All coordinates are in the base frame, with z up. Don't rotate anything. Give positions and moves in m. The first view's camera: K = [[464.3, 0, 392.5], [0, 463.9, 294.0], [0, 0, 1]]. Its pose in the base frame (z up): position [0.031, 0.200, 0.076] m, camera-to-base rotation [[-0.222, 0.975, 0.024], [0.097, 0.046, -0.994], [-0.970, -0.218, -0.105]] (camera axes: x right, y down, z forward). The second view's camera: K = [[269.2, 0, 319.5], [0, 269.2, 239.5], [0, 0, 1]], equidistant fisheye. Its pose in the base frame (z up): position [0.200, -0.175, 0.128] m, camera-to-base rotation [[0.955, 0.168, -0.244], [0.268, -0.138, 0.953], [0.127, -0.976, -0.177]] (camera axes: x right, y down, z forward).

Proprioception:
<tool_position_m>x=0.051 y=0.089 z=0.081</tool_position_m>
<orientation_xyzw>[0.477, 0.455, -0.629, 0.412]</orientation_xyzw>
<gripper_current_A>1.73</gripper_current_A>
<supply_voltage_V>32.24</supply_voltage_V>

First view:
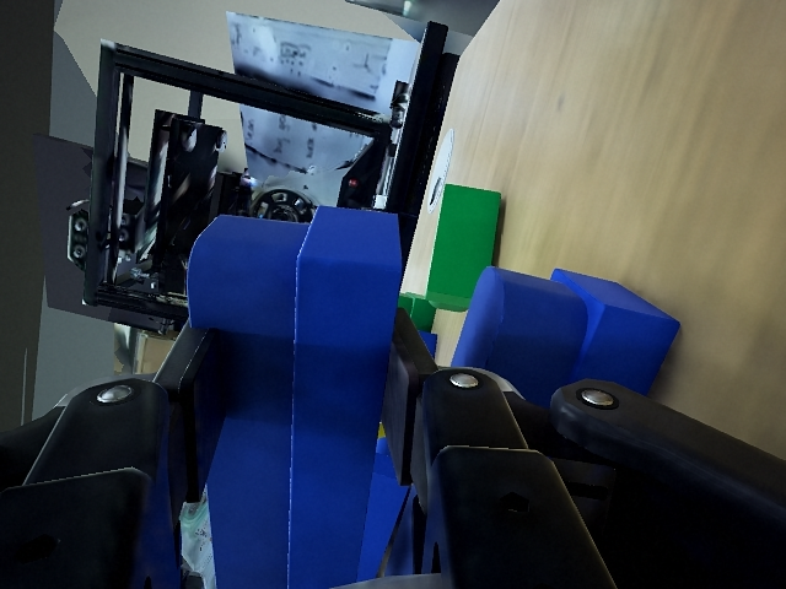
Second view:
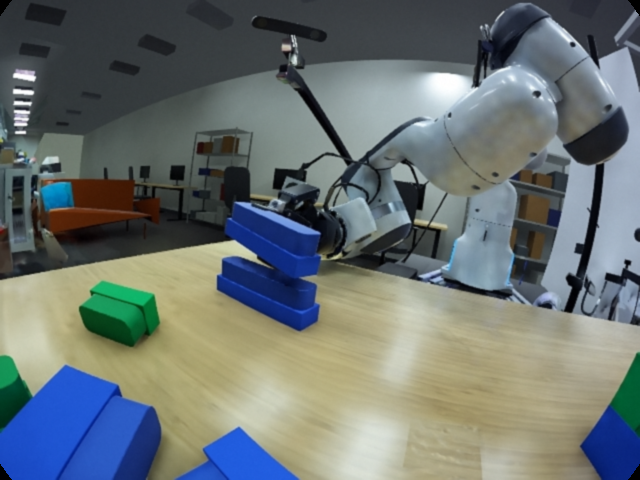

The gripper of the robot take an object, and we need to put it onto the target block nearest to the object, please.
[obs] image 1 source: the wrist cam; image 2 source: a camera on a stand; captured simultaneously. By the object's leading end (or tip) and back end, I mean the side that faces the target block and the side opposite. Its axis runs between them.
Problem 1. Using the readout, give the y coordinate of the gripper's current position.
0.089 m
